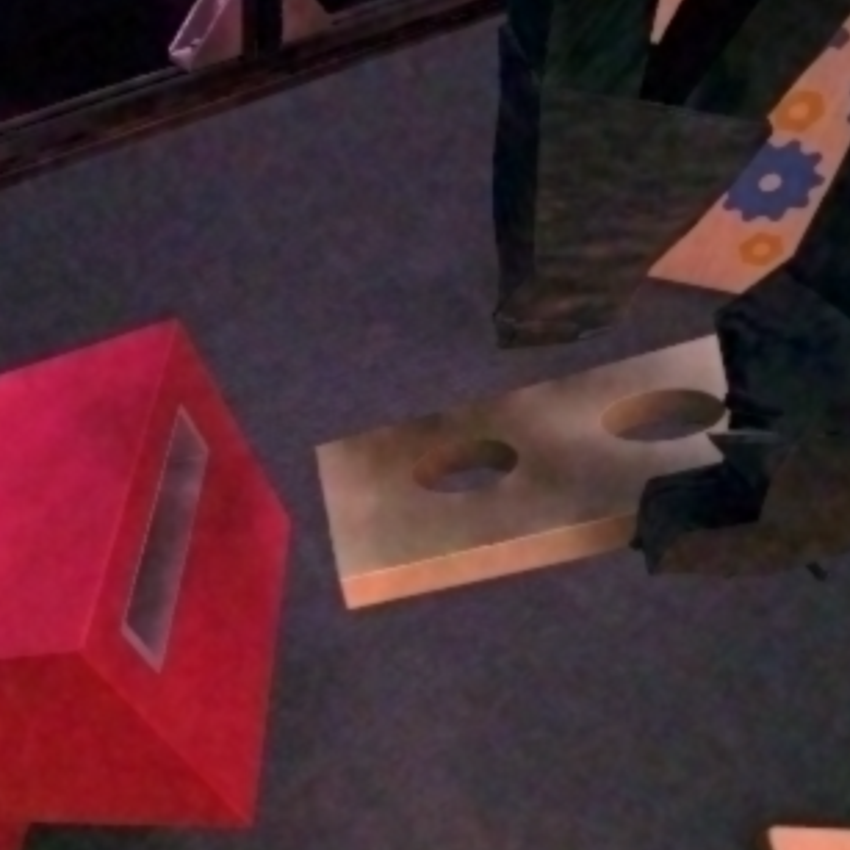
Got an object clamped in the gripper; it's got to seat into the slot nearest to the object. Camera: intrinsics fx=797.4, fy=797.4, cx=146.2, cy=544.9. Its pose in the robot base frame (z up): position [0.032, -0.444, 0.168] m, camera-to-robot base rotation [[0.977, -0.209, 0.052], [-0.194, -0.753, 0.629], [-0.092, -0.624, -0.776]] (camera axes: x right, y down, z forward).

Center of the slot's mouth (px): (170, 527)
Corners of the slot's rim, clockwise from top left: (179, 411), (206, 455), (160, 662), (124, 621)
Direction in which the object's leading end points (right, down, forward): [-0.93, 0.24, 0.26]
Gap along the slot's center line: 20.5 mm
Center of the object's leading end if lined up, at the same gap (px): (324, 499)
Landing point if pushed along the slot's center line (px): (175, 544)
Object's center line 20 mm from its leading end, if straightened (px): (512, 487)
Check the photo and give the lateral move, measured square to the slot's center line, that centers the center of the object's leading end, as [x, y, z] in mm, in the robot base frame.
[-0.1, 1.6, 1.7]
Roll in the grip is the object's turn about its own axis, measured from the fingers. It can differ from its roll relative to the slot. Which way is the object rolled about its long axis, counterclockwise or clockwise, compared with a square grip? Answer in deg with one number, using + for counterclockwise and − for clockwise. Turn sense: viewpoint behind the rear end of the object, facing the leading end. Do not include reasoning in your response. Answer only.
-15
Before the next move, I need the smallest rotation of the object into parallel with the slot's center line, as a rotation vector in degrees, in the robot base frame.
[2, -8, -12]
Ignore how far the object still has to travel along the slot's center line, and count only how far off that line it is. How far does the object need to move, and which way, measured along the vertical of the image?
2.3 mm toward the top
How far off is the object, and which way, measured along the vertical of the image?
2.3 mm toward the bottom
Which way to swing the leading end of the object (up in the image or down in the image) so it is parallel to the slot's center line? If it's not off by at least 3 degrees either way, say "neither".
Up
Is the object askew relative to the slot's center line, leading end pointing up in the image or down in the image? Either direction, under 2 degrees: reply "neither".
Down
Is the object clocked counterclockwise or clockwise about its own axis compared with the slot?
Clockwise
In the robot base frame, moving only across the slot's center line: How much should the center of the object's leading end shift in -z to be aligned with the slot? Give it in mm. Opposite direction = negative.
-1.7
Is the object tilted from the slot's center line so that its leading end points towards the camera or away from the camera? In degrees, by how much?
14 degrees towards
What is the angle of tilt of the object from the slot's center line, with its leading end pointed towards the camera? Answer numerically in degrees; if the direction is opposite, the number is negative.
14
